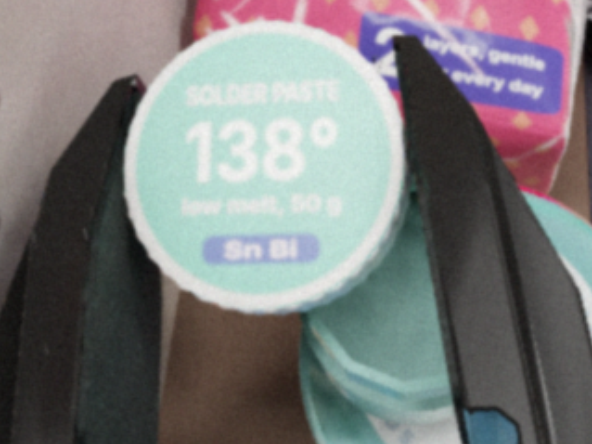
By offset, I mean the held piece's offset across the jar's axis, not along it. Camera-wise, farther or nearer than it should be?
Farther

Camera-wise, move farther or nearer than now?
Nearer

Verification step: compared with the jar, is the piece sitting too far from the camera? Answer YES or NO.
YES

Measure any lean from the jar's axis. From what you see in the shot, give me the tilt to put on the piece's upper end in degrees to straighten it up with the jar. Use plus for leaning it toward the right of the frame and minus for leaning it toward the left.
5°

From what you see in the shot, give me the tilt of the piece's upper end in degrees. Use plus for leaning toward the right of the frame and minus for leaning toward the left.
-5°

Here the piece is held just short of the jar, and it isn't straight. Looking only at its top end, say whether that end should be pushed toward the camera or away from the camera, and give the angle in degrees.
Away from the camera, 10°

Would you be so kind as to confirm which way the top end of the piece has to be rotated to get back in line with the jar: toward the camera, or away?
Away

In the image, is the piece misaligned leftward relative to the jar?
Yes

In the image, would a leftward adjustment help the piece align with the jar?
No
